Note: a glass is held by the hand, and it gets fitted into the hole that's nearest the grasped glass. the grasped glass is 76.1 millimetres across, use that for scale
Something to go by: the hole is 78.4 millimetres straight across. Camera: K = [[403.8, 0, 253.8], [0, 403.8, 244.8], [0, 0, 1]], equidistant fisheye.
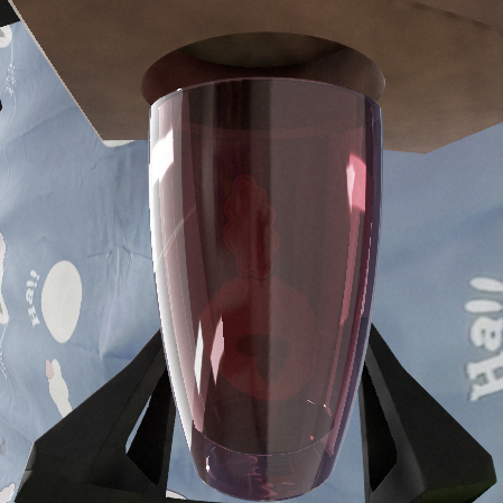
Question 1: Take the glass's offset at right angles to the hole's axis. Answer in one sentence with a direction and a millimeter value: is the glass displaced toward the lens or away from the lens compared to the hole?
It is displaced 4.7 mm away from the lens.
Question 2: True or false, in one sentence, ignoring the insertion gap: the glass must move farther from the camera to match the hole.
False, it must not move farther from the camera.
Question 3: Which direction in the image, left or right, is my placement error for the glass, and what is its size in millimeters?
Right, 0.7 mm
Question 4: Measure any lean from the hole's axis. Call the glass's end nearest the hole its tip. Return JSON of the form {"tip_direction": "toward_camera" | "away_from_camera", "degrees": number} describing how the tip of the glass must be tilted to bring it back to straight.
{"tip_direction": "away_from_camera", "degrees": 5}
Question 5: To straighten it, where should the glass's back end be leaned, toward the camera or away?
It should be leaned toward the camera.
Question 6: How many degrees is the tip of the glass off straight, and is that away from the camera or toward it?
5°, toward the camera
